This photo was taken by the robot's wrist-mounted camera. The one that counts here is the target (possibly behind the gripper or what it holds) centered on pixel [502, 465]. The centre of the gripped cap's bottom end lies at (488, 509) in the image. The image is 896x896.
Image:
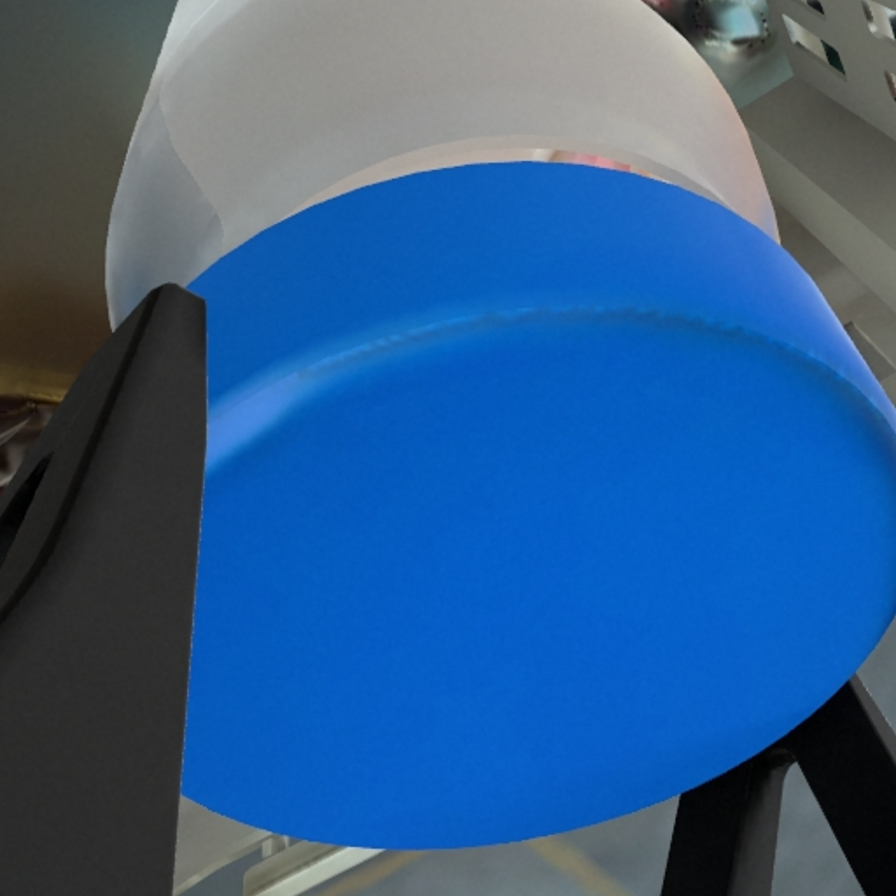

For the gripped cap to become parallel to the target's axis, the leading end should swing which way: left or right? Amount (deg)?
3 degrees left
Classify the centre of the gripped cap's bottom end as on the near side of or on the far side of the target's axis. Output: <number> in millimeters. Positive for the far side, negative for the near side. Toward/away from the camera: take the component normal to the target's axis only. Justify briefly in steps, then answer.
Leading end at (488, 509), target at (502, 465)
Gap along the axis ≈ 8.2 mm
Pushed straight on, it lands at (476, 466)
Its miss has a component of 6.2 px to the near side
Scale that way ≈ 7.48 px/mm
Offset = 6.2 / 7.48 = 0.8 mm
=> -0.8
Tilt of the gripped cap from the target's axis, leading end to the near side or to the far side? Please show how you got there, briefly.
If it were straight, the gripped cap would be seen about 37° from end-on
It's seen about 47° from end-on
Its rear end leans 47 - 37 = 10° to the far side, so its leading end points to the near side
=> Near side
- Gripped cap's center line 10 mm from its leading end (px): (504, 582)
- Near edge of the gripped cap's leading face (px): (380, 181)
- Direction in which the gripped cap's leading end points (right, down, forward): [-0.17, -0.71, 0.68]
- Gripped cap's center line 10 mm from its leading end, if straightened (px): (505, 569)
